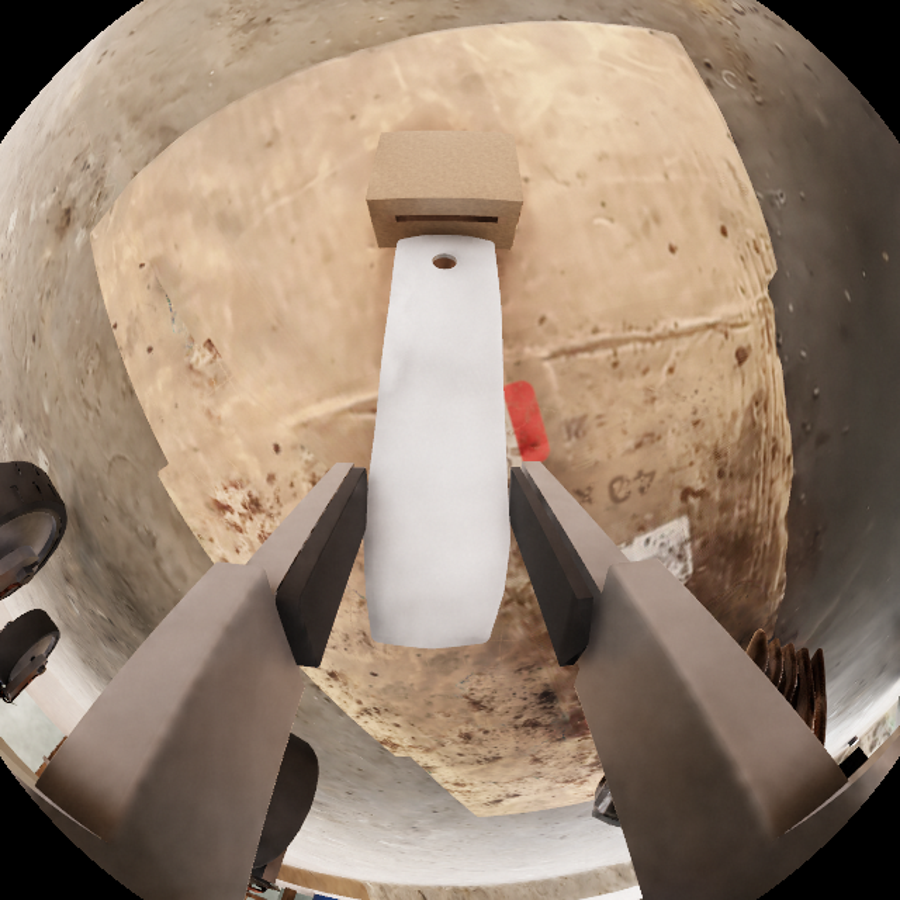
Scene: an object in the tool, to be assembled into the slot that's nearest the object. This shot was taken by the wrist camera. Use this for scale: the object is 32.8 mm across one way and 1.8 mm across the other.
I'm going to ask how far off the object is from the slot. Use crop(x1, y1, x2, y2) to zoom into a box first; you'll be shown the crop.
crop(210, 160, 660, 610)
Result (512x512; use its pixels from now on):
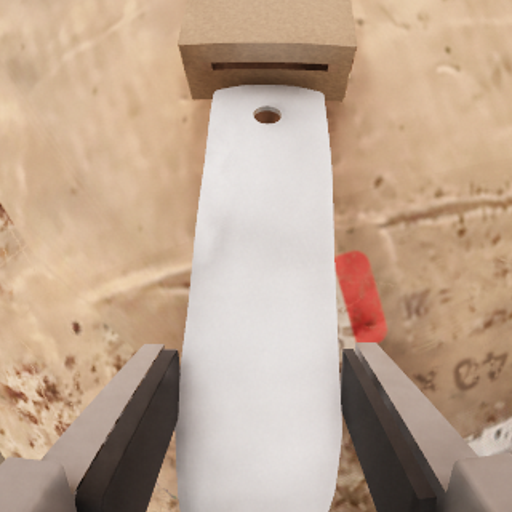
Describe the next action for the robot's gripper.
Swing the object's tail end 13.4° away from the camera, pivoting on its leading end. Shift the object 0.68 cm toward the camera. Then guide it straight in.
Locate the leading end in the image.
[270, 86]
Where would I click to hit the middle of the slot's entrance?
[269, 65]
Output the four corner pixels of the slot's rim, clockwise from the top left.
[211, 63], [328, 64], [327, 71], [212, 69]
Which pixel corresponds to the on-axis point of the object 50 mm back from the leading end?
[265, 213]
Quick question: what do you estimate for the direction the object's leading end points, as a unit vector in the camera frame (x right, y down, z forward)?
[0.02, -0.93, 0.37]
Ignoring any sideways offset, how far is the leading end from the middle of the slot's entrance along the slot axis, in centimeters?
0.29 cm
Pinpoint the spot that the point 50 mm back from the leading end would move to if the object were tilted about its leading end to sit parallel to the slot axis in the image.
[266, 236]
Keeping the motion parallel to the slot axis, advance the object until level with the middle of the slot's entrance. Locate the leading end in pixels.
[270, 80]
